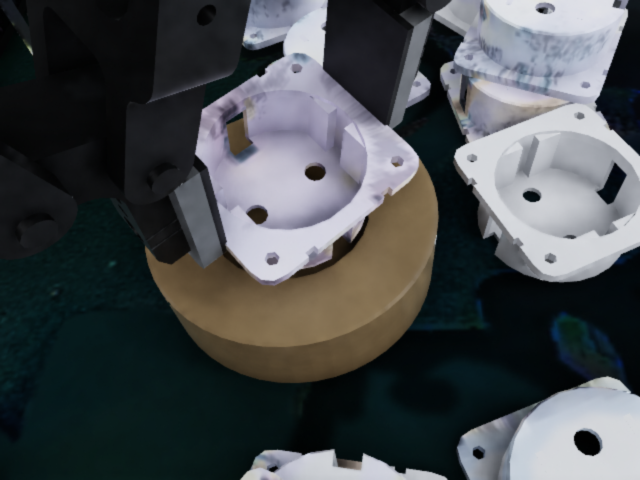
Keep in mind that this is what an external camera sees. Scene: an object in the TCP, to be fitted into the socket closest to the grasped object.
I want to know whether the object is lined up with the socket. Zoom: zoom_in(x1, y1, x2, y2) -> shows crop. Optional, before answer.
zoom_in(190, 50, 480, 340)
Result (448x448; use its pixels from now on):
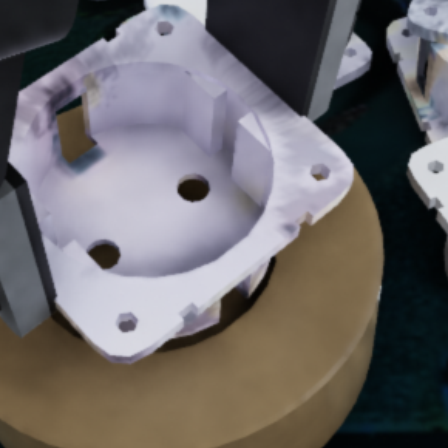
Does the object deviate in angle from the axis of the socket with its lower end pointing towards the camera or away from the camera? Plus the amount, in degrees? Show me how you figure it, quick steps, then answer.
If it were straight, the object would be seen about 39° from end-on
It's seen about 29° from end-on
Its top leans 39 - 29 = 10° towards the camera, so its lower end points away from the camera
So: Away, 10°
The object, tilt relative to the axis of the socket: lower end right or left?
Left
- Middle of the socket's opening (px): (152, 245)
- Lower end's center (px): (149, 225)
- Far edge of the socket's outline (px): (133, 156)
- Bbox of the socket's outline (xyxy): [30, 153, 277, 353]
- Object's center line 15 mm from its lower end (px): (147, 176)
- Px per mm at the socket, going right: 5.9
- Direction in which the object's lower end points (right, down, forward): [-0.03, 0.42, 0.91]
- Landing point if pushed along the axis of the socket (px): (153, 246)
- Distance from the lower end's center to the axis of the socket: 0.3 mm
